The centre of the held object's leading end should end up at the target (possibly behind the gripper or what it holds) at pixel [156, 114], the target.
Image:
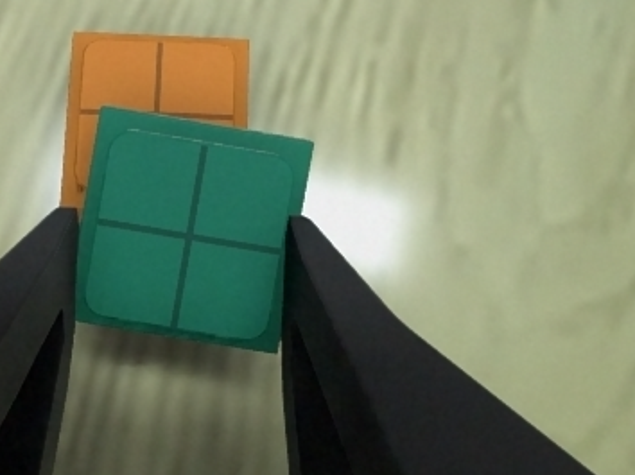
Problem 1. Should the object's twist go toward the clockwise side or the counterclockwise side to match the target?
counterclockwise
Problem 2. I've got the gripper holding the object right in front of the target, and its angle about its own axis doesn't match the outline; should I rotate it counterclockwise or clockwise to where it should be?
Rotate it 7° counterclockwise.
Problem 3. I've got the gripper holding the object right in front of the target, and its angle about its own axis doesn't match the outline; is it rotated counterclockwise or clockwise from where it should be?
It's rotated 7° clockwise from where it should be.
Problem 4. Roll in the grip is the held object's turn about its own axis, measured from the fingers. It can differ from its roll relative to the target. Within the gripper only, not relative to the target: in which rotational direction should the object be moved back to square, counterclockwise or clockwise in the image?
Counterclockwise
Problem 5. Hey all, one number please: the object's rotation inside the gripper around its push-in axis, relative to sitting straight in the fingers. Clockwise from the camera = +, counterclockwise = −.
7°
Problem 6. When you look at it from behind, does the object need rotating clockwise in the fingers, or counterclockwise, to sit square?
counterclockwise
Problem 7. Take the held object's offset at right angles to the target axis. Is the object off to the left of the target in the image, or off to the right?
It's off to the right.
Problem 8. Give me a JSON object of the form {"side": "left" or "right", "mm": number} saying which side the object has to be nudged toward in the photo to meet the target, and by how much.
{"side": "left", "mm": 5.6}
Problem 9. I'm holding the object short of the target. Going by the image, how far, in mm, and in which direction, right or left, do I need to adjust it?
5.6 mm, left
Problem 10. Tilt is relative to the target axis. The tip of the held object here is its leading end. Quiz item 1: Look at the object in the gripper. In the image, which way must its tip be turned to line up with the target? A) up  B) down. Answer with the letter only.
B
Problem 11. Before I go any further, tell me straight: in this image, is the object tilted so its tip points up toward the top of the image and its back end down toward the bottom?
Yes
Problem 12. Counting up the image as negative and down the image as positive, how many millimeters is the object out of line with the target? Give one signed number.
+18.6 mm
